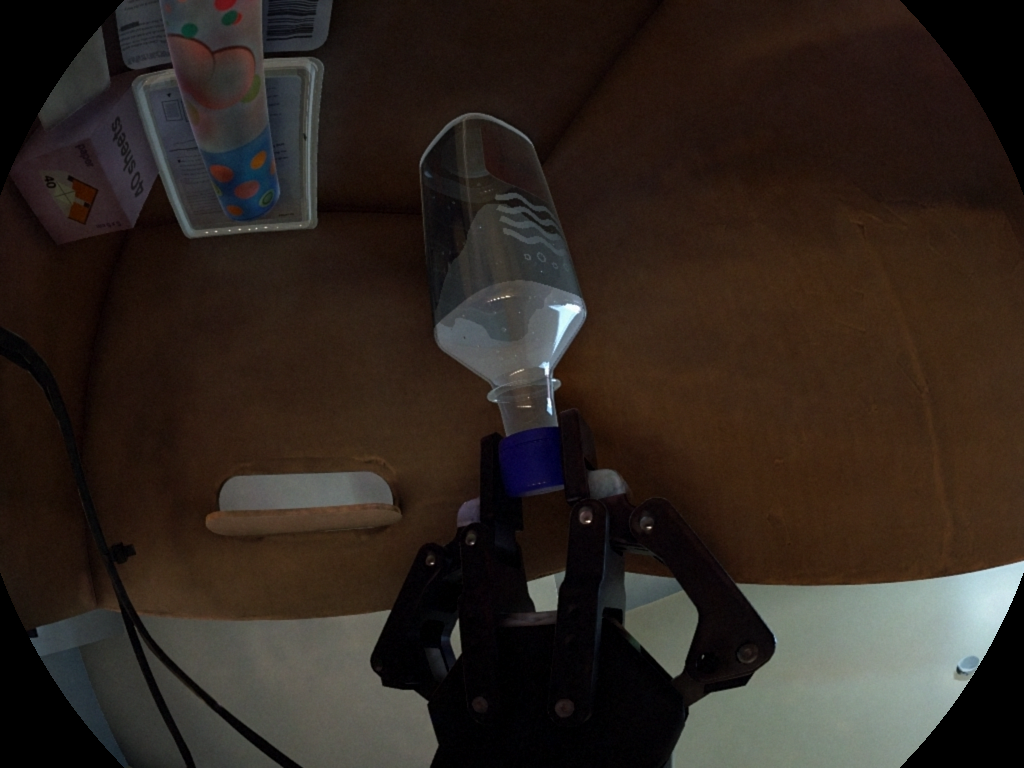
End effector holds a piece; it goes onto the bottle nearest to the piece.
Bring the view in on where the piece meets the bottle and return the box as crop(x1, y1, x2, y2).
crop(460, 400, 590, 530)
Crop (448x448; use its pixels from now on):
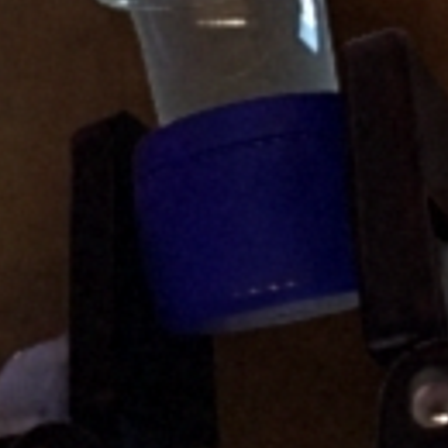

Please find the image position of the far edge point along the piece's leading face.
[258, 153]

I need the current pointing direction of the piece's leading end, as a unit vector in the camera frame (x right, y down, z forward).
[-0.17, -0.91, 0.37]

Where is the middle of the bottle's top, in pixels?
[249, 109]

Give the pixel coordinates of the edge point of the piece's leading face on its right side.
[375, 103]

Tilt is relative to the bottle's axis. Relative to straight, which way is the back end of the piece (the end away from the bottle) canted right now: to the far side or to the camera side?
Camera side

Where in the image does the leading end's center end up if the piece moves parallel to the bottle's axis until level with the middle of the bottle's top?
[247, 95]

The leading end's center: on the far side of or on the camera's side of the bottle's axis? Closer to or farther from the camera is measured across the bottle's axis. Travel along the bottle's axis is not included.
Camera's side

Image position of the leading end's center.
[253, 128]

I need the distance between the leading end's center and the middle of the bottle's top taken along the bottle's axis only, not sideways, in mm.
4 mm
